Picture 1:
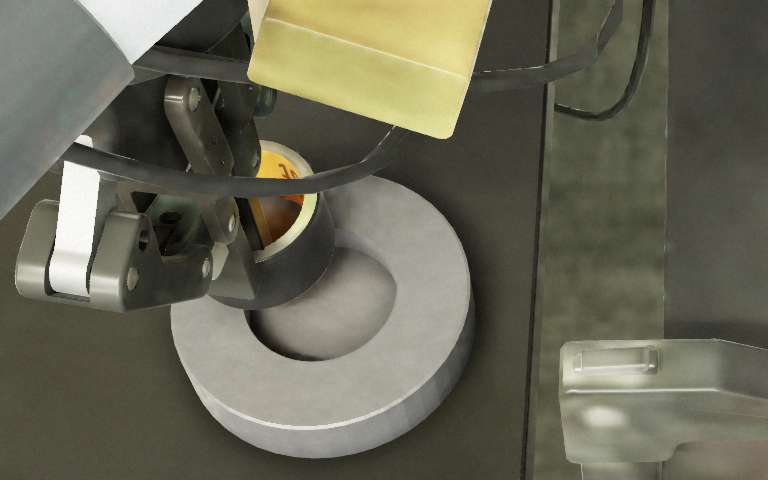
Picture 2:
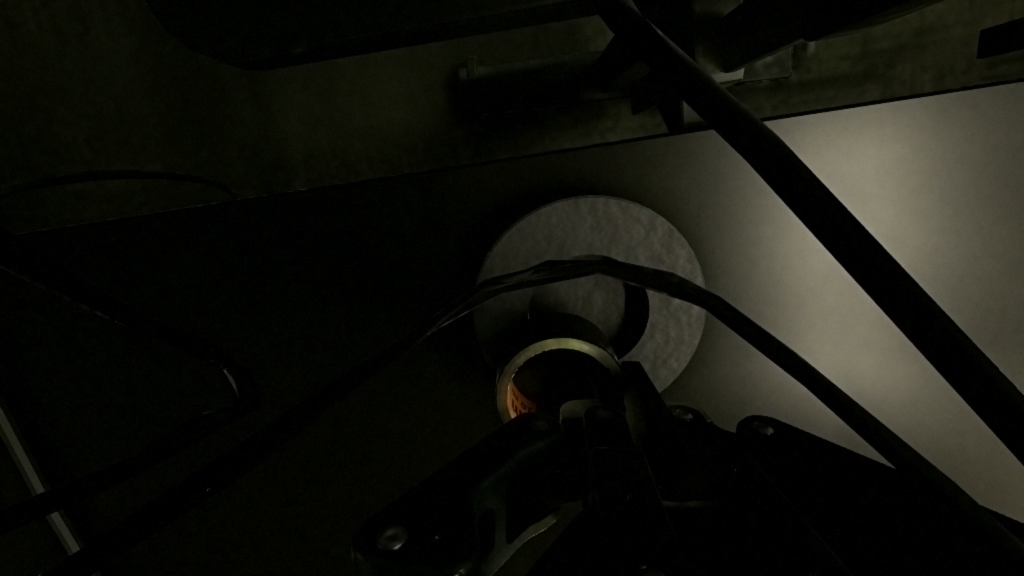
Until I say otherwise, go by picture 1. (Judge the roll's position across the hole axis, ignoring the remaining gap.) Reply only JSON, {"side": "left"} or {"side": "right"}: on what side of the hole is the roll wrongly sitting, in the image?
{"side": "left"}
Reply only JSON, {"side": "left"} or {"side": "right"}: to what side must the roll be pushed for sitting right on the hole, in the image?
{"side": "right"}
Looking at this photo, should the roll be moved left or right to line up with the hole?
It should be moved right.
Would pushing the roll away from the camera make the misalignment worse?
Yes
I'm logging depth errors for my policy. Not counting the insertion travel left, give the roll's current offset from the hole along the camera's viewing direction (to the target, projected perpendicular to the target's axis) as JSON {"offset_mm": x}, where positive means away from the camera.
{"offset_mm": 22}
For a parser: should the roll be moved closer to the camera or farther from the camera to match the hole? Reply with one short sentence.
It should be moved closer to the camera.
